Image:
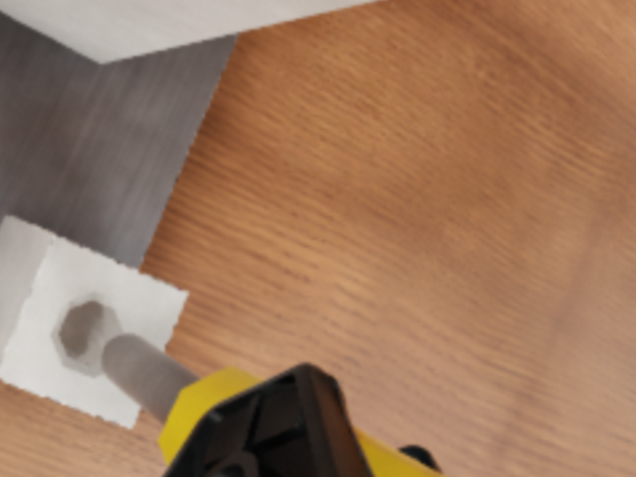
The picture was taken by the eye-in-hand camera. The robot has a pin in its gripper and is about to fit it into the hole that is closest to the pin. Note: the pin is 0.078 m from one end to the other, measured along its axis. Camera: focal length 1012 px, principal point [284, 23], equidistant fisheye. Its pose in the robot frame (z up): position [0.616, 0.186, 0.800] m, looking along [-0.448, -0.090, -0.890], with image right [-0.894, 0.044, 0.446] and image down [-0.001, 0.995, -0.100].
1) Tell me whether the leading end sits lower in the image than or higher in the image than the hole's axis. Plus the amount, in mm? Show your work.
Leading end at [115, 350], hole at [93, 335]
Gap along the axis ≈ 6.1 mm
Pushed straight in, it lands at [103, 342]
Its miss has a component of 8.0 px toward the bottom of the picture
Scale that way ≈ 6.29 px/mm
Offset = 8.0 / 6.29 = 1.3 mm
Final answer: Lower, 1.3 mm
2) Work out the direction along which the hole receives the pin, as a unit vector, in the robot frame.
[0.00, 0.00, -1.00]
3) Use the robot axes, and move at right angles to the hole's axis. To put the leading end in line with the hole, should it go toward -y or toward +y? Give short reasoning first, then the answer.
Move to the right ≈ -1.5 mm, along [-1.00, 0.05, 0.00]
Move toward the bottom of the picture ≈ -1.3 mm, along [0.05, 1.00, 0.00]
y: -1.5 × 0.05 + -1.3 × 1.0 = -1.4 mm
Final answer: -y
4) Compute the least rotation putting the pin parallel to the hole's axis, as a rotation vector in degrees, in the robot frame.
[5, 3, 0]
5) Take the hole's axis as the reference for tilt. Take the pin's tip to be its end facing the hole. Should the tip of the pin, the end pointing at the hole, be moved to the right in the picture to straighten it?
Yes
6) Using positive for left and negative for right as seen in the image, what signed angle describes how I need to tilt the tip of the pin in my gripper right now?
-4°
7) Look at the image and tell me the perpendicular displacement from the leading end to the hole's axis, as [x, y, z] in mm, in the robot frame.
[1.5, -1.4, 0.0]
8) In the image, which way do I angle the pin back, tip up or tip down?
Tip down
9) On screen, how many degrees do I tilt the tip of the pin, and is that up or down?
5°, down
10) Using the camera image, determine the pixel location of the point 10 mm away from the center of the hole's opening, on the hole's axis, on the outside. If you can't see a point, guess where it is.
[112, 347]
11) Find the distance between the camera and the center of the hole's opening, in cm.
15.9 cm
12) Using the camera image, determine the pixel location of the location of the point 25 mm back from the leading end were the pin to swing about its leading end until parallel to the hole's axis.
[173, 389]
